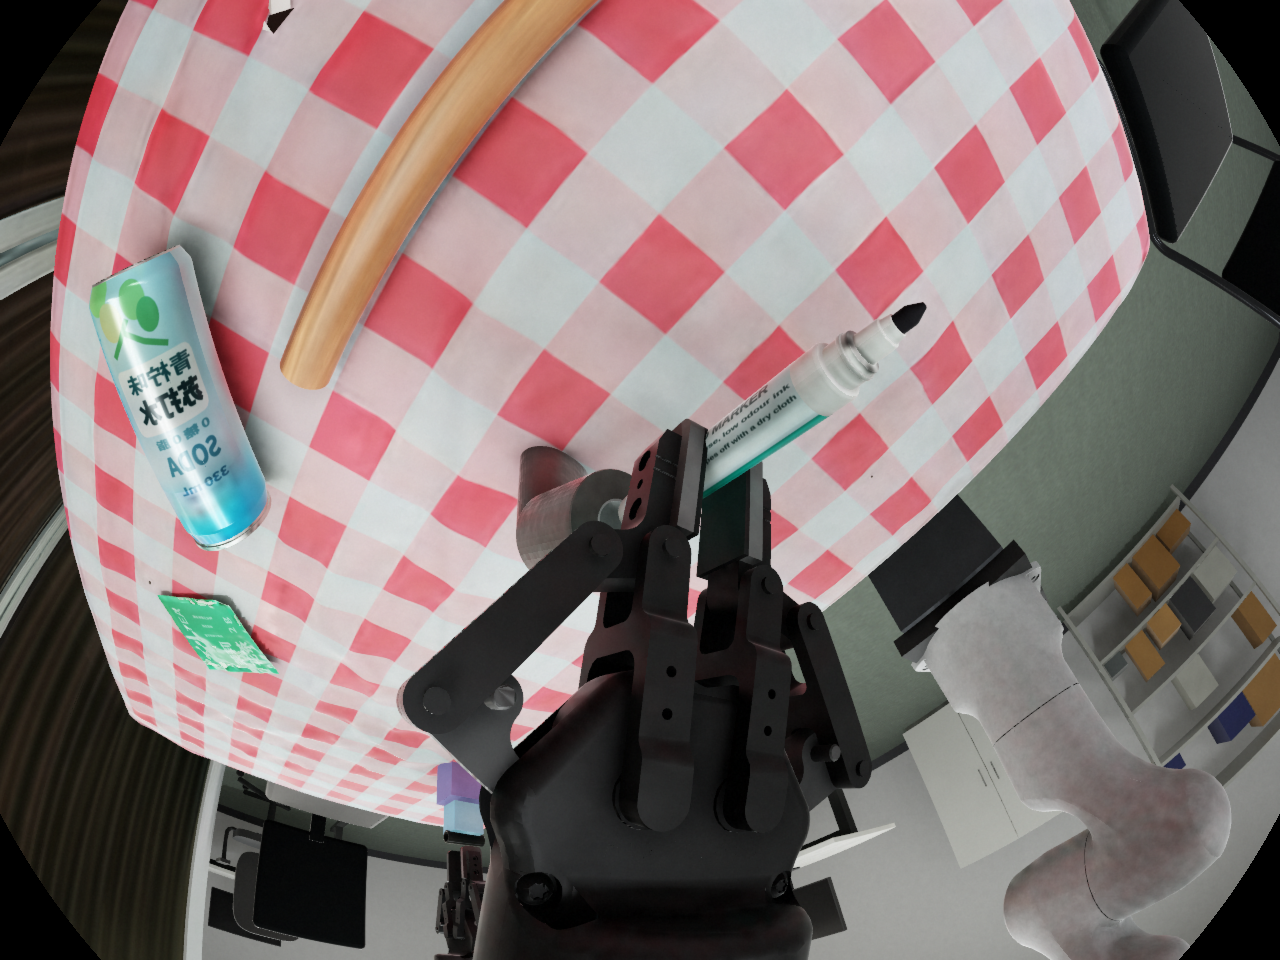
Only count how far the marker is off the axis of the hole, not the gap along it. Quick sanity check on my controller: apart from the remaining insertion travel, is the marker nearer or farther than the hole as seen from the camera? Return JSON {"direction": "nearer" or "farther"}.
{"direction": "farther"}

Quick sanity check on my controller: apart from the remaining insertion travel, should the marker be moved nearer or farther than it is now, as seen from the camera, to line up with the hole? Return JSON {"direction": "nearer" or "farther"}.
{"direction": "nearer"}

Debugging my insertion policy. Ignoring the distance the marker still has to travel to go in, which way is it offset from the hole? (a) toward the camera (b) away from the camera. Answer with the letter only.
b

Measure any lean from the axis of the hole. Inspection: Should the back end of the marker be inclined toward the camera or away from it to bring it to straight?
The back end should be inclined 5° away from the camera.

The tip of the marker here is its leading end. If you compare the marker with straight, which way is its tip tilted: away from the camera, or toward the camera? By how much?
Away from the camera, 5 degrees

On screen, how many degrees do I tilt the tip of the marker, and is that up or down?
12°, up

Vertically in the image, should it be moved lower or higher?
Lower

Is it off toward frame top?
Yes

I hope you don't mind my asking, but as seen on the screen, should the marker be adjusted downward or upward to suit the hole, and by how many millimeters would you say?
Downward, 1 mm
